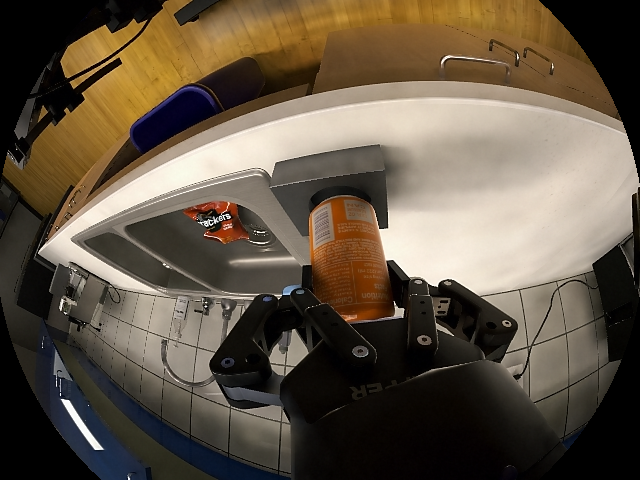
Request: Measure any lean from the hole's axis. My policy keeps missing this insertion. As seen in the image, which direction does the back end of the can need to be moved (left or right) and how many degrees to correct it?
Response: Left, 7 degrees
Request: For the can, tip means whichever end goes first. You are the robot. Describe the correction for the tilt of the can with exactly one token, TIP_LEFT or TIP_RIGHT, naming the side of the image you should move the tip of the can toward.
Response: TIP_RIGHT
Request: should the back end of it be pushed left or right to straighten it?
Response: left
